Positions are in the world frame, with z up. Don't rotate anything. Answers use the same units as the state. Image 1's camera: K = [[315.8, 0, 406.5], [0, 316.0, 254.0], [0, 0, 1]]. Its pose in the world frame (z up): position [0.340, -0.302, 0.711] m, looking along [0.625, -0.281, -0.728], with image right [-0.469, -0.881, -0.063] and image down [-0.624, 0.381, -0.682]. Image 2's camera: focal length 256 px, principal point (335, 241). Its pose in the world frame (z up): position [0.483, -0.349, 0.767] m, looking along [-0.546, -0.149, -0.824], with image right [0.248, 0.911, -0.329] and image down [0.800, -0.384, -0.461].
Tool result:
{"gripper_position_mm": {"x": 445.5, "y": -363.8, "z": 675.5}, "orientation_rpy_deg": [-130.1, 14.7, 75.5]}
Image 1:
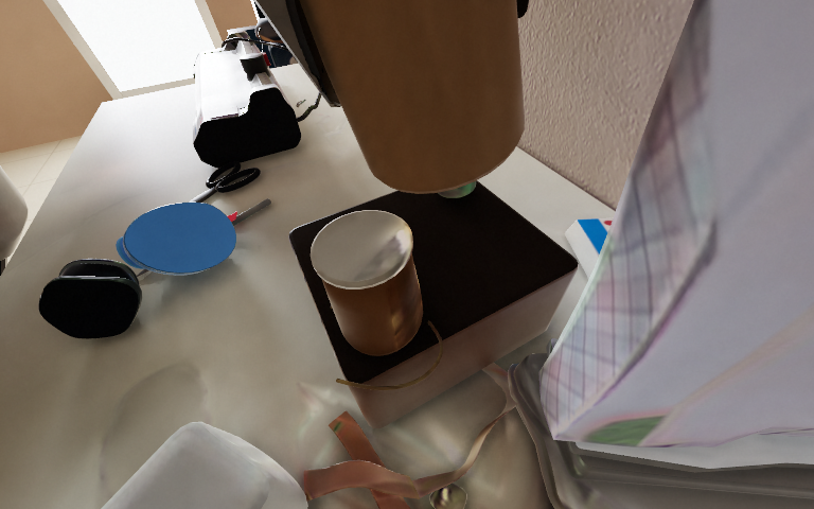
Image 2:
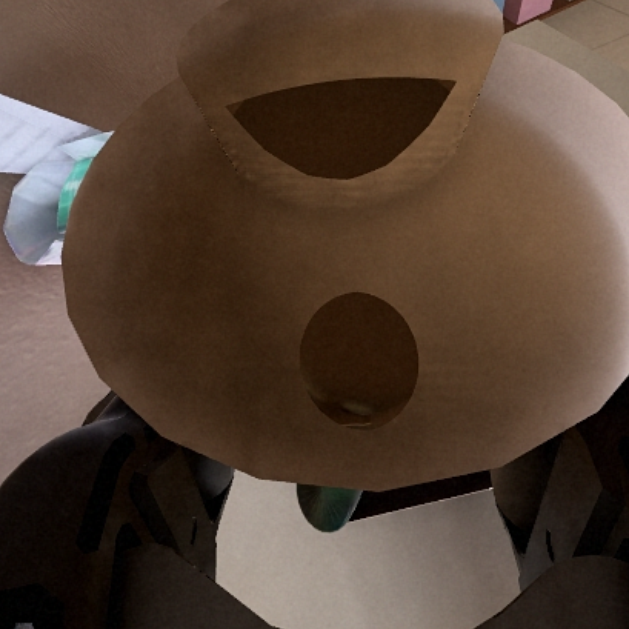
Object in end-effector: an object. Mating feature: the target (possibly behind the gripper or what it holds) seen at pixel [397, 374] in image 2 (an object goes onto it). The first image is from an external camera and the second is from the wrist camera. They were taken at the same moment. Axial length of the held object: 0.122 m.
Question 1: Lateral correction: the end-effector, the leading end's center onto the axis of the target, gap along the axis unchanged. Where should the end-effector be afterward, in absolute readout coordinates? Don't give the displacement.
{"x": 462.8, "y": -360.0, "z": 675.5}
